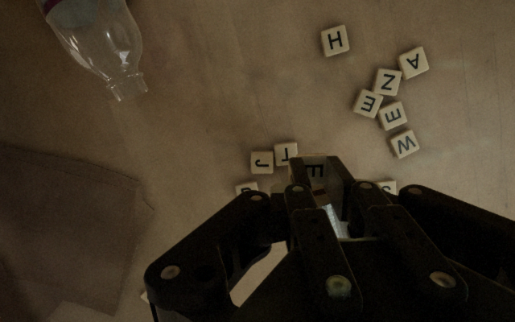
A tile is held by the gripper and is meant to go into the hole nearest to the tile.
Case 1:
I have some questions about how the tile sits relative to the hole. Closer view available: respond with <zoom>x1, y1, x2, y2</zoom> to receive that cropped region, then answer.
<zoom>260, 130, 360, 230</zoom>
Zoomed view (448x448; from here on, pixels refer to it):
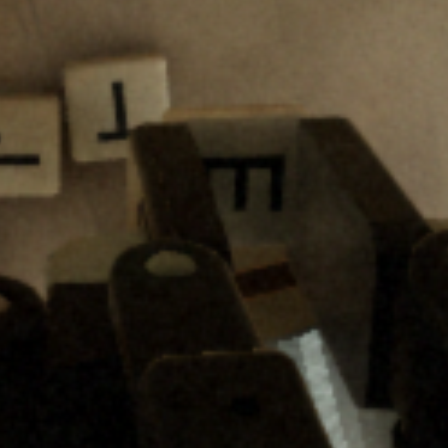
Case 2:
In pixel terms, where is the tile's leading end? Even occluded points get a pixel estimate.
(232,242)
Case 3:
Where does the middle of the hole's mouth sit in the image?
(241,285)
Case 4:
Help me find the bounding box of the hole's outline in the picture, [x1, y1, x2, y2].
[155, 252, 333, 319]
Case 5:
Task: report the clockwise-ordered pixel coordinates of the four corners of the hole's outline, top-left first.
(155,294), (318,252), (333,275), (162,319)
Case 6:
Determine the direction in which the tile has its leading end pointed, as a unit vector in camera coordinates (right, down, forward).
[0.04, 0.93, 0.36]
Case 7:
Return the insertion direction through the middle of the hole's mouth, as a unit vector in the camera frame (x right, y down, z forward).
[0.28, 0.93, 0.22]
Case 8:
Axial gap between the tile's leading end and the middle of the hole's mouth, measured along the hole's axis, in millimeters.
11 mm
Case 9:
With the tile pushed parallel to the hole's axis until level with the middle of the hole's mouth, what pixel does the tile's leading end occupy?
(251,313)
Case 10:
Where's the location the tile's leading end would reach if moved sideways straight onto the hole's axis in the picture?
(223,218)
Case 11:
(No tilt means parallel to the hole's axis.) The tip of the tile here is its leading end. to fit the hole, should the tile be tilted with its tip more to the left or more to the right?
right
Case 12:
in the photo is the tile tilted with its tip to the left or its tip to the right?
left
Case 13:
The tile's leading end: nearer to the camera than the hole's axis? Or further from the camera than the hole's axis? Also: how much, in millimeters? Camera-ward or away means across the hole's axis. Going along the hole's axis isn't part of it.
Nearer, 11 mm
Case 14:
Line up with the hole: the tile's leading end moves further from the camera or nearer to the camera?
Further
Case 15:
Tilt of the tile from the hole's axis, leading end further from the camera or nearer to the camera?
Further
